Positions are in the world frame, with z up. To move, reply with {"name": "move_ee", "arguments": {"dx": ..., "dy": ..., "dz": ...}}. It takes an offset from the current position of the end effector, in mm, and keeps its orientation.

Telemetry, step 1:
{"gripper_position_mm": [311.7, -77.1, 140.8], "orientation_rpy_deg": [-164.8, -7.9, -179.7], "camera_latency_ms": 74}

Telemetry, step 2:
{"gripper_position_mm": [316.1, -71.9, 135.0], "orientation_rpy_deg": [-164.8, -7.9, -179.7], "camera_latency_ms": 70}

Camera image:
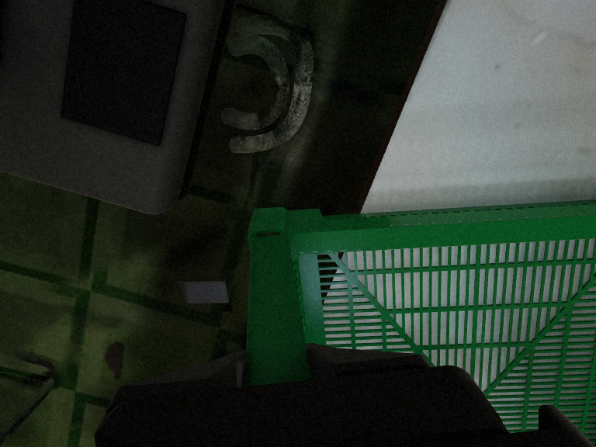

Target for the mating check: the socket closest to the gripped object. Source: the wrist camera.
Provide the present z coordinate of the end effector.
135.0
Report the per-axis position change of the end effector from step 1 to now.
[4.4, 5.2, -5.8]
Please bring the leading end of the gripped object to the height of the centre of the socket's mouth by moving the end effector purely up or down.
{"name": "move_ee", "arguments": {"dx": 0.0, "dy": 0.0, "dz": -4.9}}
